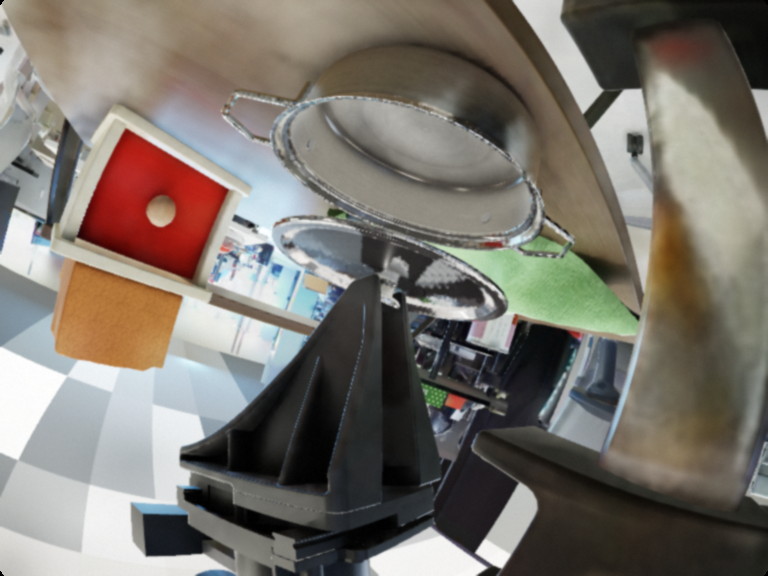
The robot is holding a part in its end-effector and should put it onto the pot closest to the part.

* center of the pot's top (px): (401, 194)
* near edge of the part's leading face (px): (406, 230)
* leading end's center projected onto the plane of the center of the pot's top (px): (407, 219)
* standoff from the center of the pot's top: 25.4 mm
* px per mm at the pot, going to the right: 2.9
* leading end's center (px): (387, 275)
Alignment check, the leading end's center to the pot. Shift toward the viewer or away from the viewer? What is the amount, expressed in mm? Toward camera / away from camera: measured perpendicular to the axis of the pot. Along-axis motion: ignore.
toward, 23.6 mm
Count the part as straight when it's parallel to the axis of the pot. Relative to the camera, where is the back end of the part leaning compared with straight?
Toward the camera
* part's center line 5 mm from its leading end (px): (383, 286)
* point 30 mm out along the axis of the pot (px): (372, 273)
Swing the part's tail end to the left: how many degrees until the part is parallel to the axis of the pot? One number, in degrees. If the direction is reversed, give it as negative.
1
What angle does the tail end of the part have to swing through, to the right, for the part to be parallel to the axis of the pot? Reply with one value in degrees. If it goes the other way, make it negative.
-1
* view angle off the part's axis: 75 deg
